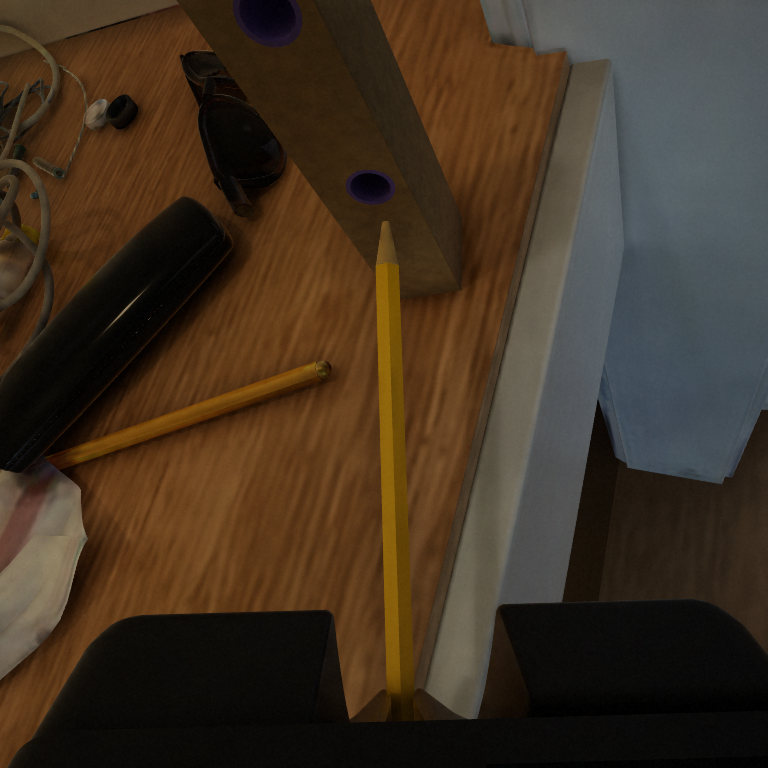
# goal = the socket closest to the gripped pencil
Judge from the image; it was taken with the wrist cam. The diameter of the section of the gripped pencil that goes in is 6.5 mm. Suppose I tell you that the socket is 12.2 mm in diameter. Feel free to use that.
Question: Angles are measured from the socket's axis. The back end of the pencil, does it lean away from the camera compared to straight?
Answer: Yes

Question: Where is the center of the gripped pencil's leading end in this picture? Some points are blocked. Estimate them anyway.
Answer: (385,222)

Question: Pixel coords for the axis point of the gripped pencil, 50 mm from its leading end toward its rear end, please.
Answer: (390,386)

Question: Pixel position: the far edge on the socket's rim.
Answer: (369,201)

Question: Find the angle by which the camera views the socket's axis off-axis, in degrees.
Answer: 49°

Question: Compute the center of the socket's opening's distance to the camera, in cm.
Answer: 18.1 cm

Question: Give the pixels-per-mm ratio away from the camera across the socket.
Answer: 2.3

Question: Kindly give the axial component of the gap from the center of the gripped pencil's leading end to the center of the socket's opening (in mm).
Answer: 11.5 mm

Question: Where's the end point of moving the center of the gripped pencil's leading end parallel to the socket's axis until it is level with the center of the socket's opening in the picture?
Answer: (388,191)

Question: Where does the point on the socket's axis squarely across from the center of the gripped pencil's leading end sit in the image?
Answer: (367,218)
